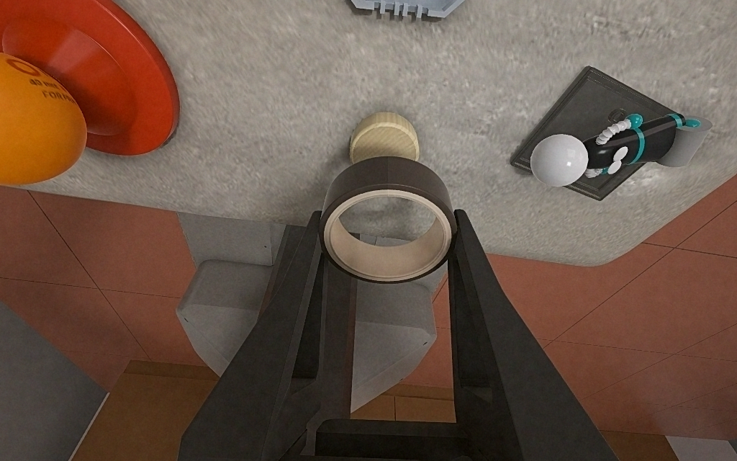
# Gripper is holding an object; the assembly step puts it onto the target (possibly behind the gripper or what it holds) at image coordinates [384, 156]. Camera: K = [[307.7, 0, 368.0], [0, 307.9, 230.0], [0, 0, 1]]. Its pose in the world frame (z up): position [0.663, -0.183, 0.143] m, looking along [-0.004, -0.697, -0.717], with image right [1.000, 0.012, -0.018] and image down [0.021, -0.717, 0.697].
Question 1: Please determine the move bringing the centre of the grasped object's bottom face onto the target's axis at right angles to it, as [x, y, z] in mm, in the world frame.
[-0.5, 4.4, 0.0]
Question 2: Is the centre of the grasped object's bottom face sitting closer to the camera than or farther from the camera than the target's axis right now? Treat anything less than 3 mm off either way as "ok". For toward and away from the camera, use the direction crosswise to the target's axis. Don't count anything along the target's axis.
Farther
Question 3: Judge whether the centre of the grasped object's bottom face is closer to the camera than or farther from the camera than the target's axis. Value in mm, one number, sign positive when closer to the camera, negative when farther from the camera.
-4.5
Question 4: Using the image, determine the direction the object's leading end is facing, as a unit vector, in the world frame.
[0.02, -0.03, -1.00]
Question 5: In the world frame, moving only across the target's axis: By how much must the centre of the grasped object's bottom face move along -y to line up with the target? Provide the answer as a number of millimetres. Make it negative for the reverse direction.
-4.4
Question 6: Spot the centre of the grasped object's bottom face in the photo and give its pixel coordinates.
(386, 211)
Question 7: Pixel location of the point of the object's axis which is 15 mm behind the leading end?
(386, 237)
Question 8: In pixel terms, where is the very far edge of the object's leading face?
(388, 253)
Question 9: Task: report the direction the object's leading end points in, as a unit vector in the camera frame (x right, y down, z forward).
[0.04, -0.68, 0.73]
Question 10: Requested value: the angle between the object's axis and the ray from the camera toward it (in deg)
39.1 deg
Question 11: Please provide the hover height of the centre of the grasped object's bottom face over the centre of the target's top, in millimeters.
33.6 mm
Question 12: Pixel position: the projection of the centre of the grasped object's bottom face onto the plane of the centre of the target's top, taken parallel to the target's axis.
(385, 164)
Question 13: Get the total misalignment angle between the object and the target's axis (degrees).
2.0 deg
